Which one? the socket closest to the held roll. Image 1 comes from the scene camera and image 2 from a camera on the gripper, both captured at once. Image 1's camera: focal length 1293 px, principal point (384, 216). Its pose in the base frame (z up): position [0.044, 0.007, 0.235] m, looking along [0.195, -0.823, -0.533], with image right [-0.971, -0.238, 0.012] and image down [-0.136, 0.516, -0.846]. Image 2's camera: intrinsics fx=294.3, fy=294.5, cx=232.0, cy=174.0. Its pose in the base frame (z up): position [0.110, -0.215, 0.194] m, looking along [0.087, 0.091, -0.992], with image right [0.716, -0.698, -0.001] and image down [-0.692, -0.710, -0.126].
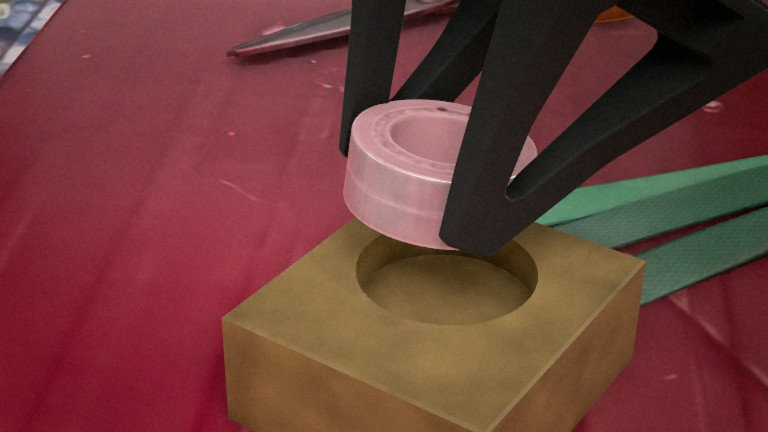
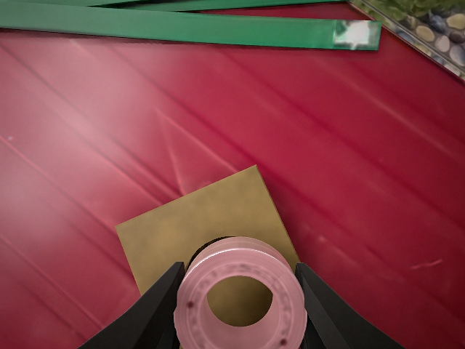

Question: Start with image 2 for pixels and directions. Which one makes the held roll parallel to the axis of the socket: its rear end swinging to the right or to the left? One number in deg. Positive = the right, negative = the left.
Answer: 1
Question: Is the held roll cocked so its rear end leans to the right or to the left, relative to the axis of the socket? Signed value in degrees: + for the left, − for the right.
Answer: 1
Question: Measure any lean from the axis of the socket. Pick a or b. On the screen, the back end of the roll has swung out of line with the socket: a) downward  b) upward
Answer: a
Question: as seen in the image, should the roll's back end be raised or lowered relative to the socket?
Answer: it should be raised.
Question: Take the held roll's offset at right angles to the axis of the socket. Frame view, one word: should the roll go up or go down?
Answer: down
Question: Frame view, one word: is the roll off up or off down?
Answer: up
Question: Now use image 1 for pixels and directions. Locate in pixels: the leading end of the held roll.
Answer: (433, 203)
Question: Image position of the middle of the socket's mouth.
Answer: (446, 270)
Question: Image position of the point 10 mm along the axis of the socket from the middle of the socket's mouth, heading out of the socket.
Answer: (448, 234)
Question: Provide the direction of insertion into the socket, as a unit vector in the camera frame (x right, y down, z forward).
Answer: [-0.01, 0.85, 0.53]
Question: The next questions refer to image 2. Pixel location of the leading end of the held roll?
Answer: (239, 293)
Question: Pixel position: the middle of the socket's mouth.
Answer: (231, 287)
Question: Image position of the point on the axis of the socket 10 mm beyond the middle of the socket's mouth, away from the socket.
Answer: (231, 294)
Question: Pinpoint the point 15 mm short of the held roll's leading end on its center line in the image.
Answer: (240, 312)
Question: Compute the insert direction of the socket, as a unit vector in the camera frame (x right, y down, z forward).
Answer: [0.00, 0.13, 0.99]
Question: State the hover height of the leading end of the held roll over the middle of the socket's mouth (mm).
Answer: 17.3 mm
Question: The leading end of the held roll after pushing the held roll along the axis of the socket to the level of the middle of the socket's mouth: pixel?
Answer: (238, 282)
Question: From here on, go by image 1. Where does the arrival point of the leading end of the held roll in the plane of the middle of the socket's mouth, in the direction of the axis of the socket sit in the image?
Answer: (431, 266)
